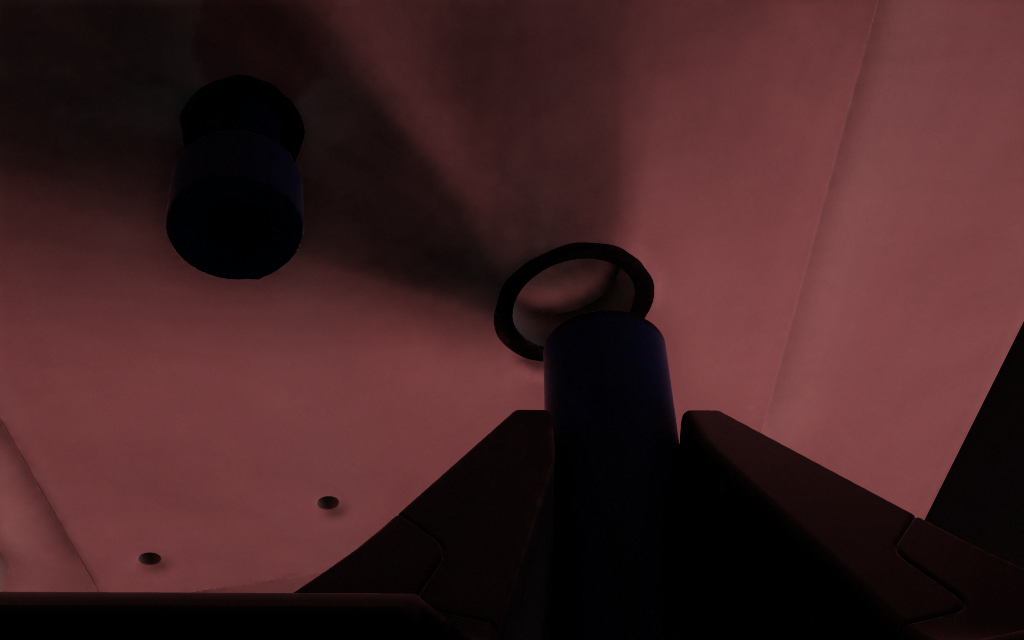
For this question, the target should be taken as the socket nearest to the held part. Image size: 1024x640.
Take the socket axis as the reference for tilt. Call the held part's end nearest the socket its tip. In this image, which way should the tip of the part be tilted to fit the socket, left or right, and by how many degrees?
Left, 11 degrees
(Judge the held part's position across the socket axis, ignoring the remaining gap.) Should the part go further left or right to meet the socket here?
left
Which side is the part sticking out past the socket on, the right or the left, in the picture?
right
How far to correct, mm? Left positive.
1.9 mm
